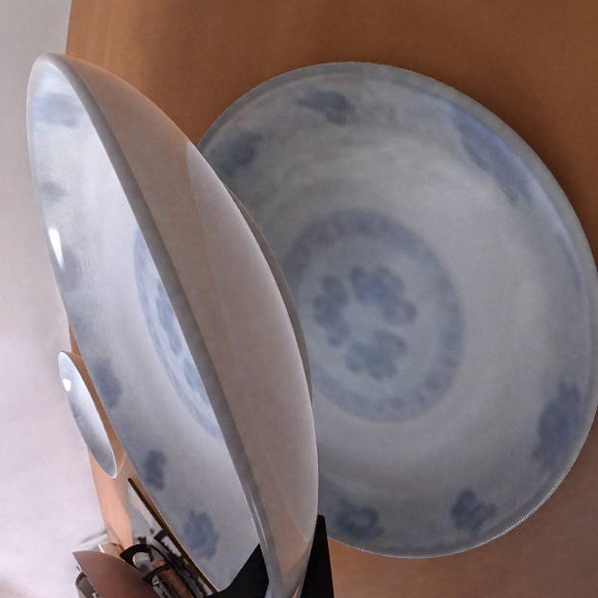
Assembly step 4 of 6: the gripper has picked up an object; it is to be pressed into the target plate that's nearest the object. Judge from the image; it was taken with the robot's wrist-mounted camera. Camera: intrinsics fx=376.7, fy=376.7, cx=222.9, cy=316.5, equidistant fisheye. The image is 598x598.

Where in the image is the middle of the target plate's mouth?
[310, 349]
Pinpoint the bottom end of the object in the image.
[198, 322]
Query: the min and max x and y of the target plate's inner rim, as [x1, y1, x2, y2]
[168, 72, 595, 554]
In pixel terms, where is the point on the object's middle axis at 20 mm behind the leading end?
[152, 340]
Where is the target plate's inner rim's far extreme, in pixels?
[192, 385]
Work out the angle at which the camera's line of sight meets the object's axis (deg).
68°
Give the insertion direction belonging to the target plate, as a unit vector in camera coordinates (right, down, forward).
[0.77, -0.27, 0.58]
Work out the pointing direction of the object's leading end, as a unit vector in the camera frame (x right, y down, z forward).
[0.84, -0.34, 0.43]
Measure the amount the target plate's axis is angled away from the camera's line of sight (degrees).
44°
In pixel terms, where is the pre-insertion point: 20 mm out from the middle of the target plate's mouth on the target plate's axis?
[274, 368]
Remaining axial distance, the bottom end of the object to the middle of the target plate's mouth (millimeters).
24.3 mm
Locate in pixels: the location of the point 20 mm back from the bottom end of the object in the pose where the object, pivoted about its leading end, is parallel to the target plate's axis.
[154, 337]
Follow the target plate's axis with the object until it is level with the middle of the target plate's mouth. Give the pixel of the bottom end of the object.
[243, 306]
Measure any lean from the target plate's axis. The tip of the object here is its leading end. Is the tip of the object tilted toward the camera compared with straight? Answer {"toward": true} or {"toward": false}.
{"toward": true}
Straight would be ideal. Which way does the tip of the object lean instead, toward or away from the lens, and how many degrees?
Toward the lens, 10°
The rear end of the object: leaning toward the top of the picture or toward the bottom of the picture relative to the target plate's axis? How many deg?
Down, 1°
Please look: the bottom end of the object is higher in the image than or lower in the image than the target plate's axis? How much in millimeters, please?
Higher, 26.4 mm
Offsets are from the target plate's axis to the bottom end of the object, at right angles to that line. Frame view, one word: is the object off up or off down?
up
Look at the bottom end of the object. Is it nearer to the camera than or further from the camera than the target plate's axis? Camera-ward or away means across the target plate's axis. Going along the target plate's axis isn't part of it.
Further
